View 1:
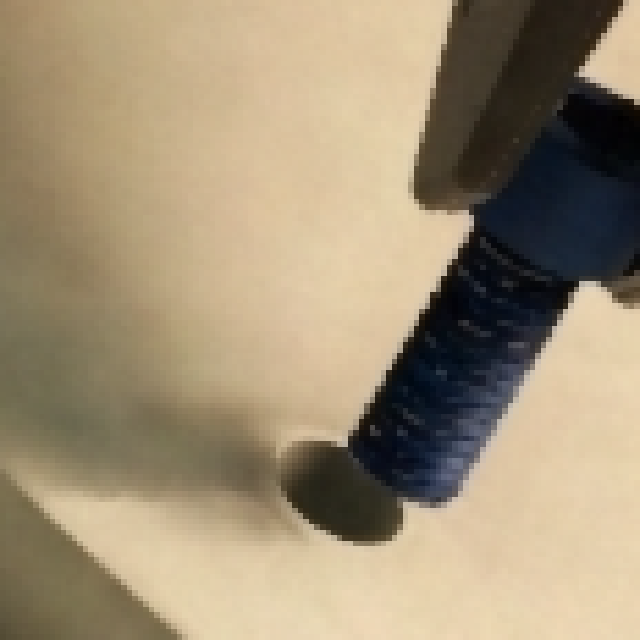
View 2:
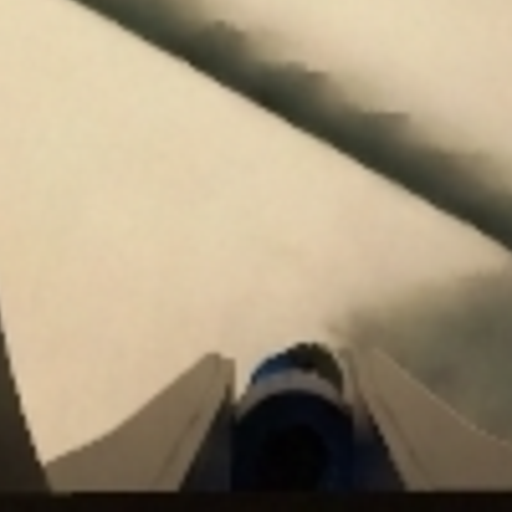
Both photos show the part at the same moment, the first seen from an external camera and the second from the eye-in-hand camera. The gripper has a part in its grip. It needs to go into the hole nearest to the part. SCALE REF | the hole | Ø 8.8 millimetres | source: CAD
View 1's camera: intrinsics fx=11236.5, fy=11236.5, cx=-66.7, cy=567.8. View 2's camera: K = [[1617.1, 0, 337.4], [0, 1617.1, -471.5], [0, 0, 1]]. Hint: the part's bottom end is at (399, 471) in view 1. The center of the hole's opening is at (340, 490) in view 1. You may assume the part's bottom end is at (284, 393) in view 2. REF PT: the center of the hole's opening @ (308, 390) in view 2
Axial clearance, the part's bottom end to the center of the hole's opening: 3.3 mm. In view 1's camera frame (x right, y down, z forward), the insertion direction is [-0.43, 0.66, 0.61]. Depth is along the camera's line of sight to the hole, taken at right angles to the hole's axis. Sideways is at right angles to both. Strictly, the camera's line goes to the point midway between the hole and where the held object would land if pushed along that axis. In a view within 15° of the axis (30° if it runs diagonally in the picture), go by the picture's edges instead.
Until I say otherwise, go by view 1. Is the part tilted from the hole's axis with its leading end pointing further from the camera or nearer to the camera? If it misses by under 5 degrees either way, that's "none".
Nearer
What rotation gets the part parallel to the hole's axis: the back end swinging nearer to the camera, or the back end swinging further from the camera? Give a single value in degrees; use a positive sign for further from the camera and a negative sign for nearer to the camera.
-10
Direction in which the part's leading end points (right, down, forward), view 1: [-0.44, 0.77, 0.46]
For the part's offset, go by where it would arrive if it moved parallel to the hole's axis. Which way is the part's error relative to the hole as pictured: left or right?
Right
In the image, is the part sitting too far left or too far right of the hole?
Right
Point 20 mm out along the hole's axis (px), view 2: (314, 395)
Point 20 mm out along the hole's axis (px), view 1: (484, 277)
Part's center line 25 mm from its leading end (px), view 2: (293, 459)
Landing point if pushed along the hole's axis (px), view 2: (284, 392)
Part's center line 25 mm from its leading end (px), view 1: (580, 161)
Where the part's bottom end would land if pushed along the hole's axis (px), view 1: (376, 505)
